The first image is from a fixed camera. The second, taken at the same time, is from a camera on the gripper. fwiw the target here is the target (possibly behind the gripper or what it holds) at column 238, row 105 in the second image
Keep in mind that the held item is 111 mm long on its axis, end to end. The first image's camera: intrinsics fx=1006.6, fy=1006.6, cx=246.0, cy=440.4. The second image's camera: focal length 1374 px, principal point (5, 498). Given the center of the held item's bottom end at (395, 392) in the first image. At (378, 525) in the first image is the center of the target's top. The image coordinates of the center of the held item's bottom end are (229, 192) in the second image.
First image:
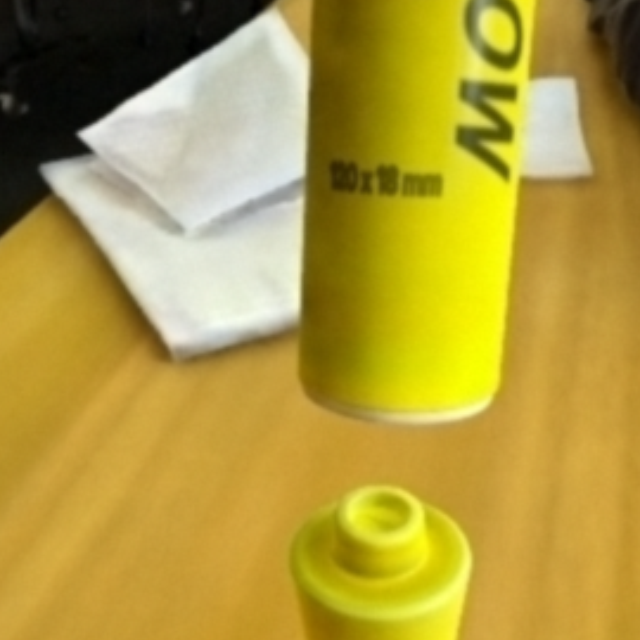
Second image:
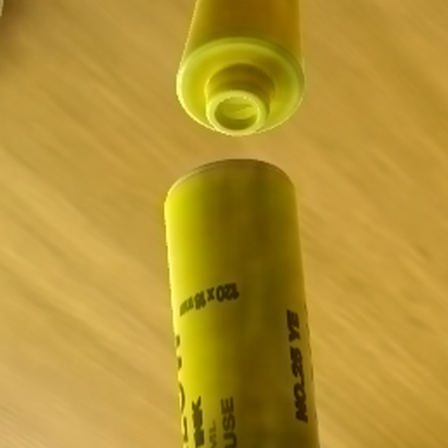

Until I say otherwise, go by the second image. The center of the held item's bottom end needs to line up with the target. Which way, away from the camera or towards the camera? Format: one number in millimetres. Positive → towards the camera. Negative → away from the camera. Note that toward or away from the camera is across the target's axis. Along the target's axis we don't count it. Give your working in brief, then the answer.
The second image: leading end at (229, 192), target at (238, 105)
The first image: leading end at (395, 392), target at (378, 525)
Let g be the gap along the axis, d the offset away from the second image's camera, and s the offset to the right in the second image
s ≈ 0.0 mm
In the second image it looks 11.9 mm out along the axis: 0.68 g + 0.73 d = 11.9
In the first image it looks 1.6 mm across the axis (right is positive): 0.81 d - 0.58 s = 1.6
Solving: g = 15.4 mm, d = 2.0 mm
Answer: 2.0
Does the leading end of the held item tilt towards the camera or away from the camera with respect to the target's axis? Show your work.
If it were straight, the held item would be seen about 46° from end-on
It's seen about 58° from end-on
Its back end leans 58 - 46 = 12° away from the camera, so its leading end points towards the camera
Answer: towards
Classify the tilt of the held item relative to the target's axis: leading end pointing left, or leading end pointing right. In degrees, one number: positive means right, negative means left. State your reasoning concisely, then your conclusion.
Leading end at (229, 192)
30 mm back along its center line: (245, 387)
If it were straight, that would be at (212, 364)
The difference has a component of 36.5 px right
At about 7.72 px/mm, that's 36.5 / 7.72 = 4.7 mm
Its back end leans asin(4.7 / 30) = 9° that way, so its leading end points left
Answer: -9
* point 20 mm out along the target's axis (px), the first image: (377, 355)
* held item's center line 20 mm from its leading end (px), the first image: (411, 170)
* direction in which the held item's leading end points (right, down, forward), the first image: [-0.01, 0.92, 0.38]
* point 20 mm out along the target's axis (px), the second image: (228, 207)
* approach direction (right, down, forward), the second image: [0.16, -0.85, 0.50]
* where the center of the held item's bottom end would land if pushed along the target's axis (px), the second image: (237, 115)
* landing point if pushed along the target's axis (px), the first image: (394, 518)
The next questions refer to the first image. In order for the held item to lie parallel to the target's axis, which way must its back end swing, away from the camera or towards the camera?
towards
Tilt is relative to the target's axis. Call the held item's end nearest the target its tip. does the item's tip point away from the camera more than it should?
no
